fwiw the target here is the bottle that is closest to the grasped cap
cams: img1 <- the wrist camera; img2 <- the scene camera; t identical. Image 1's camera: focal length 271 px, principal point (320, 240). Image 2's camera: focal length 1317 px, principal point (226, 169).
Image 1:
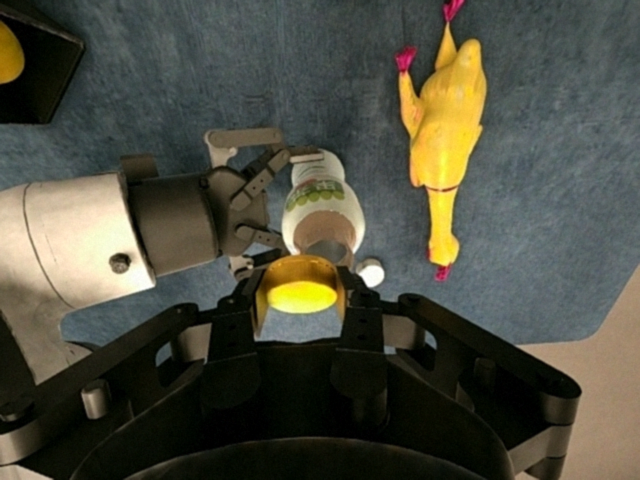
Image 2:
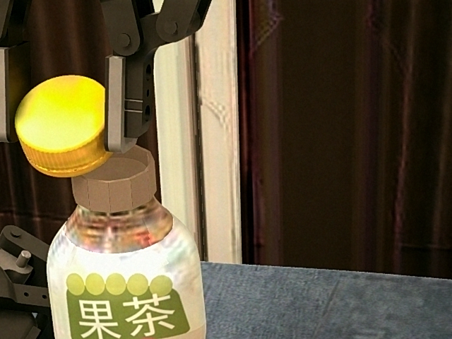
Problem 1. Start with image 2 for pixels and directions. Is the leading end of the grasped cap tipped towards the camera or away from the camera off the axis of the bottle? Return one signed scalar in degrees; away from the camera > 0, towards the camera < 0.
+24
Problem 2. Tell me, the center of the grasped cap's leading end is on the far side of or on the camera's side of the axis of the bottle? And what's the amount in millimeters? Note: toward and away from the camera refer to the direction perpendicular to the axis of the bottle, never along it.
5 mm to the far side
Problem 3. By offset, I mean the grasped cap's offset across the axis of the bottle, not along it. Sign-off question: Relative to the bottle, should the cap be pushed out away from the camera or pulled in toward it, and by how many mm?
In toward the camera, 5 mm
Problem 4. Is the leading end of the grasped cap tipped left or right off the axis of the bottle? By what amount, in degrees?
9° right
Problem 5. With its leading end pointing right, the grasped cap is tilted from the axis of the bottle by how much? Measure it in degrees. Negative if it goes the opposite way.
+9
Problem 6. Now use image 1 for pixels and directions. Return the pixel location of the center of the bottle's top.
(327, 261)
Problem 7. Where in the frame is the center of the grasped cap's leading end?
(301, 272)
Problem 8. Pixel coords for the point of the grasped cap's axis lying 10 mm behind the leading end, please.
(301, 288)
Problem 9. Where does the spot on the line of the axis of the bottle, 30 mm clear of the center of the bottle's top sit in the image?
(331, 293)
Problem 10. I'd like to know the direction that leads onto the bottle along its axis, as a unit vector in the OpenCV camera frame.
[-0.06, -0.46, 0.88]
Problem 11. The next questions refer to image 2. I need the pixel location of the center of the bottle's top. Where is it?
(112, 162)
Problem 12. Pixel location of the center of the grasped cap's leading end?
(72, 138)
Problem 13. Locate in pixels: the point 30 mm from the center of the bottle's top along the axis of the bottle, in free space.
(106, 93)
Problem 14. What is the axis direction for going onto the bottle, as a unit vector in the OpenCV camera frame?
[0.04, 0.88, 0.48]
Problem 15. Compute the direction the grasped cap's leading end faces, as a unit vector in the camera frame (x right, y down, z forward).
[0.14, 0.59, 0.79]
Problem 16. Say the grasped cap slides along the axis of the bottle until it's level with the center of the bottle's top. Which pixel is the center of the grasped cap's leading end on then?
(74, 159)
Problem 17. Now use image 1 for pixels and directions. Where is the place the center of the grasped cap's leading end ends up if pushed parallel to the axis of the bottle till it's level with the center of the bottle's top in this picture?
(301, 263)
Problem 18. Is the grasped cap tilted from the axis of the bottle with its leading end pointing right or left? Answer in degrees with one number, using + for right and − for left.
+1
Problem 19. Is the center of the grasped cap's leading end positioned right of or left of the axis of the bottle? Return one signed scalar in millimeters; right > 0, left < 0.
-16
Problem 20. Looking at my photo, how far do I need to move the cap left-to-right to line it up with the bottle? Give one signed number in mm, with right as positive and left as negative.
+16 mm
